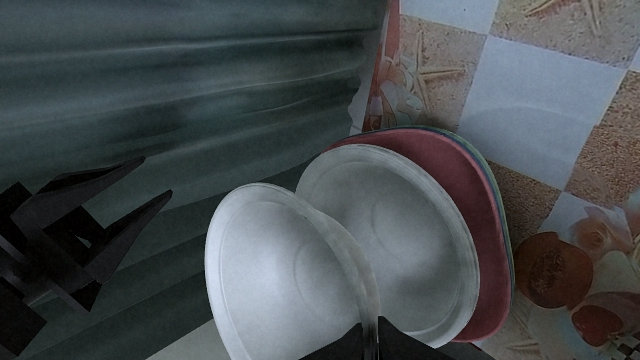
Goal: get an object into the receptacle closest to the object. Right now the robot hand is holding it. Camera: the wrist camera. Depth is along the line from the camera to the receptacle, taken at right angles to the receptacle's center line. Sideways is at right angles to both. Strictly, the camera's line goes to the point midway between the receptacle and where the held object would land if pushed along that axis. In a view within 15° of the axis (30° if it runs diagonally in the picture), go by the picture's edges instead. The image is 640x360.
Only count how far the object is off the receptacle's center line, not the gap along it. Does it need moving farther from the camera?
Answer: No.

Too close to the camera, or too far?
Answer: Too far.

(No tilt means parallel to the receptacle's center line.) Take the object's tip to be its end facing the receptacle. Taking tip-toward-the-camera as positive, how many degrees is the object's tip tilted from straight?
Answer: -5 degrees

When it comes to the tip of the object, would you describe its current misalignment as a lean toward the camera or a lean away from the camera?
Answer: Away

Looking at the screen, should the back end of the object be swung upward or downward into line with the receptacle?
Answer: downward

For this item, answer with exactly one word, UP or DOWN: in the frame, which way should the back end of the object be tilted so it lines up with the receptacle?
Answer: DOWN
